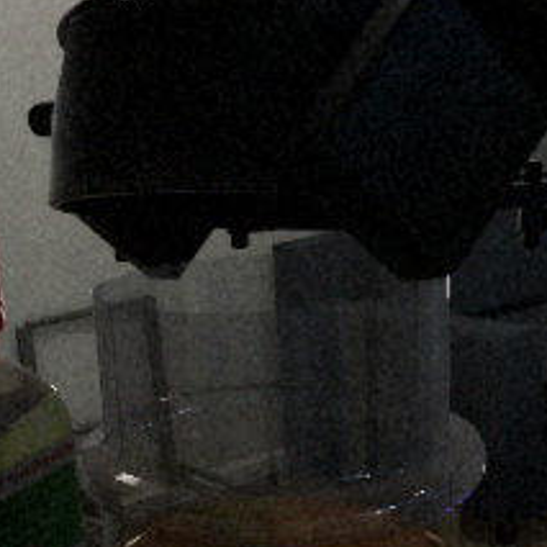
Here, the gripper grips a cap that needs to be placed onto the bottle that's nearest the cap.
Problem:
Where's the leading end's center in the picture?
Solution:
[259, 214]

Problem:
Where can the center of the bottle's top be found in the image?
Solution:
[271, 428]

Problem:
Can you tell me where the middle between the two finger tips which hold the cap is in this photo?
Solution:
[199, 256]

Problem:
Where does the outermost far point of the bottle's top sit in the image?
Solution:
[269, 378]

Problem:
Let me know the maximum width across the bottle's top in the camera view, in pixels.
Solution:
390 px

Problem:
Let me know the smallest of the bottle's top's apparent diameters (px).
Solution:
120 px

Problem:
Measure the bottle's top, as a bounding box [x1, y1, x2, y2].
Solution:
[83, 378, 472, 499]

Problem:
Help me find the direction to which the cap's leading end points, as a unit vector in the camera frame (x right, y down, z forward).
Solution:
[-0.04, 1.00, 0.09]

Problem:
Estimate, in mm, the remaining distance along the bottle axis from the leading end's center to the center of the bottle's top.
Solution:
29.0 mm

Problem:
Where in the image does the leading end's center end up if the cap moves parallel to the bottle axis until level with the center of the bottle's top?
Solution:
[268, 427]

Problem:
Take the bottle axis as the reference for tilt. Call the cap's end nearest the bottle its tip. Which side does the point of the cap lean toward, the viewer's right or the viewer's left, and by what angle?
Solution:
The viewer's left, 6°

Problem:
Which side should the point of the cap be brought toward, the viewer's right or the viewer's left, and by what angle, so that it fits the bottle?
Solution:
The viewer's right, 6°

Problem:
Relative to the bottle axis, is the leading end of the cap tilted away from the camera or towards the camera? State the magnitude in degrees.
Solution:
towards, 11°

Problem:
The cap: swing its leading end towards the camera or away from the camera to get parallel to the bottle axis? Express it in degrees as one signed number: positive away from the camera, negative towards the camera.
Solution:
11

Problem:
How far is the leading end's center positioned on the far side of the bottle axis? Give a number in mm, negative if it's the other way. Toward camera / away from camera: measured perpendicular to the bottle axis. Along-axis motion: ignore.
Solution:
0.1
